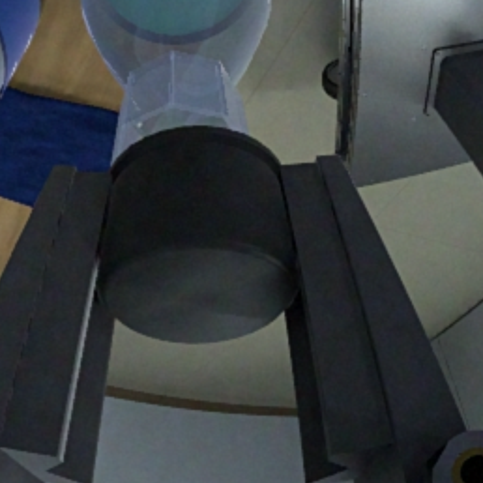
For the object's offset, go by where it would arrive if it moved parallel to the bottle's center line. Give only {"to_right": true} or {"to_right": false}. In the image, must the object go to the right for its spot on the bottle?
{"to_right": false}

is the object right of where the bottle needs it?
yes

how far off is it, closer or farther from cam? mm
farther, 1.8 mm
